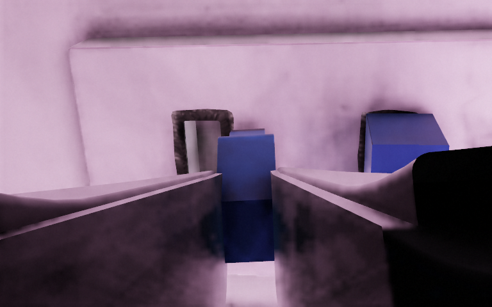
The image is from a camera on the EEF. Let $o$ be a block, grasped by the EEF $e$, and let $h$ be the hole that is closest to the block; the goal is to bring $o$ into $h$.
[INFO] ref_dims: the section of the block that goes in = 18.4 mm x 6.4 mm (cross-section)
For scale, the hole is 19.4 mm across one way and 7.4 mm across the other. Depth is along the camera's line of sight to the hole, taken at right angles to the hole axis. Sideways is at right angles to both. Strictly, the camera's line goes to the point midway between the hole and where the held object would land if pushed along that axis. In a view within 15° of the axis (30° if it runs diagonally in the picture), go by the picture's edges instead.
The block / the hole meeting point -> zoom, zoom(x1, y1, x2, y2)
zoom(170, 90, 380, 300)
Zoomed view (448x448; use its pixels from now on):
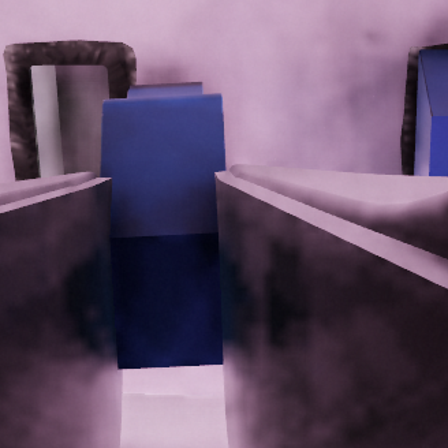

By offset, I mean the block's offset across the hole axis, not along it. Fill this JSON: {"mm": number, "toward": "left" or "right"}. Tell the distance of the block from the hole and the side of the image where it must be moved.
{"mm": 8.8, "toward": "left"}

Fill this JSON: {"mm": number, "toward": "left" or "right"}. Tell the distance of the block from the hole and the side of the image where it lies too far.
{"mm": 8.8, "toward": "right"}

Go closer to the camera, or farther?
Farther.

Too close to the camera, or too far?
Too close.

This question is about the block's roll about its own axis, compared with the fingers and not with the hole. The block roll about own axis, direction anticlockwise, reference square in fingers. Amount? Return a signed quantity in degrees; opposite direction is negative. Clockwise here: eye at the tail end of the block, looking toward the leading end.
1

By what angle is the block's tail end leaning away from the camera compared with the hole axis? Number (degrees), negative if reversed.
-9

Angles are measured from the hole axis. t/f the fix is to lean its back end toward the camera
false

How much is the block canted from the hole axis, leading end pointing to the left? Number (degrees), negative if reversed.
4

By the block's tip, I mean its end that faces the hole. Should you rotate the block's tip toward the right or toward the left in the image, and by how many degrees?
Toward the right, 4°
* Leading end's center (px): x=171, y=184
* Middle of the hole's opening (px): x=75, y=163
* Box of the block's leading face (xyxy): [128, 81, 213, 283]
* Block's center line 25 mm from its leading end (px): x=168, y=293
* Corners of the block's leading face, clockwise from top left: x=128, y=85, x=202, y=81, x=213, y=279, x=142, y=283
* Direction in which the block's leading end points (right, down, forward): [0.02, -0.26, 0.96]
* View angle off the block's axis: 18 degrees
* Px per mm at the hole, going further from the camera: 9.7
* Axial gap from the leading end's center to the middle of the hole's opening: 4.2 mm
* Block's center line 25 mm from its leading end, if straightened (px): x=128, y=331
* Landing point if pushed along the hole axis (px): x=177, y=165
